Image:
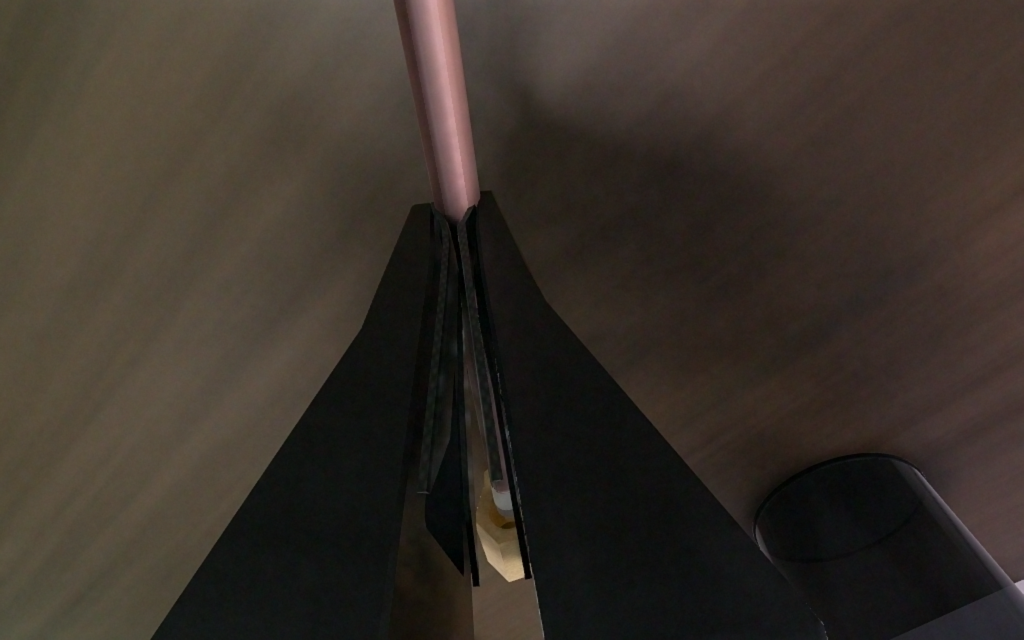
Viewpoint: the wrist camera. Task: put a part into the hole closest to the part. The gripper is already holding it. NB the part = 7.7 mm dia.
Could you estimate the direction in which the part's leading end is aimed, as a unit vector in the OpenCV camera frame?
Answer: [0.08, 0.69, 0.72]

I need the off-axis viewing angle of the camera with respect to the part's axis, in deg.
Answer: 28 degrees

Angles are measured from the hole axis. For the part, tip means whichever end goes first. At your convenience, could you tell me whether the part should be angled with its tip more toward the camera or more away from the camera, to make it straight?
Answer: Away

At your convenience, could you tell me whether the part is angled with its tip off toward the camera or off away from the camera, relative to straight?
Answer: Toward

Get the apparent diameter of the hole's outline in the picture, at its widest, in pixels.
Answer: 38 px

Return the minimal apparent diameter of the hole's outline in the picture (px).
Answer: 37 px

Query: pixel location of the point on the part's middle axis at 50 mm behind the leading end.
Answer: (491, 403)

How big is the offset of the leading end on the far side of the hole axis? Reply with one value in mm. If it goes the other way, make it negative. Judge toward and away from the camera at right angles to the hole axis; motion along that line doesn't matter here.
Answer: -0.3

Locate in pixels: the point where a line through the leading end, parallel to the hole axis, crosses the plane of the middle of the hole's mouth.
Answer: (509, 510)

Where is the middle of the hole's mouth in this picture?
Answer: (507, 509)

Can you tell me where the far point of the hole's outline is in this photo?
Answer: (503, 491)

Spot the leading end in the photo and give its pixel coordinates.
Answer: (509, 507)
